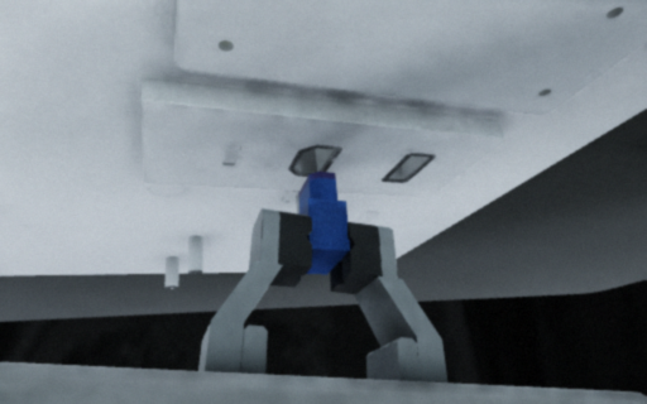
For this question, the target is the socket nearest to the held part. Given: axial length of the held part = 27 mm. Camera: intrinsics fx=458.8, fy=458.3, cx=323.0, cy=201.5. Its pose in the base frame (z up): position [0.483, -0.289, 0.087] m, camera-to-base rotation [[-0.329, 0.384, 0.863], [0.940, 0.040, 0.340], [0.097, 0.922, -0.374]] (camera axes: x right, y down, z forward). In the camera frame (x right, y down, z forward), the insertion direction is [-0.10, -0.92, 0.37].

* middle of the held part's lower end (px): (315, 185)
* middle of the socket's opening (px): (313, 161)
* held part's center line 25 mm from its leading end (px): (321, 255)
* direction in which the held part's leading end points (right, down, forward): [-0.08, -0.88, 0.46]
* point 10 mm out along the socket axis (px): (315, 188)

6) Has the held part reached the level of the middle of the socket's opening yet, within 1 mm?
no
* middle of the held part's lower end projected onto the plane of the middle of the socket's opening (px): (312, 159)
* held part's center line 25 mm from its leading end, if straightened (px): (322, 258)
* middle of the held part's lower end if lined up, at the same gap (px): (315, 187)

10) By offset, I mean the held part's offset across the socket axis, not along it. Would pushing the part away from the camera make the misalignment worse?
No

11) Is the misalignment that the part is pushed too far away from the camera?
No

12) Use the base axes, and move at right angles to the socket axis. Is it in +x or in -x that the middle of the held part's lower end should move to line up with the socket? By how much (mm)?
+x, 1.7 mm

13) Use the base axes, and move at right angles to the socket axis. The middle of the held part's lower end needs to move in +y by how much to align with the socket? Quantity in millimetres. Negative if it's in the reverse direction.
0.7

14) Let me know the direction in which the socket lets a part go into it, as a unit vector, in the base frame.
[0.00, 0.00, -1.00]

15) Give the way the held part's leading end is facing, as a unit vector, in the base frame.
[0.09, 0.05, -0.99]

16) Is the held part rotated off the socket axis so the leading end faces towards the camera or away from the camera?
away
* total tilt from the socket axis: 6 degrees
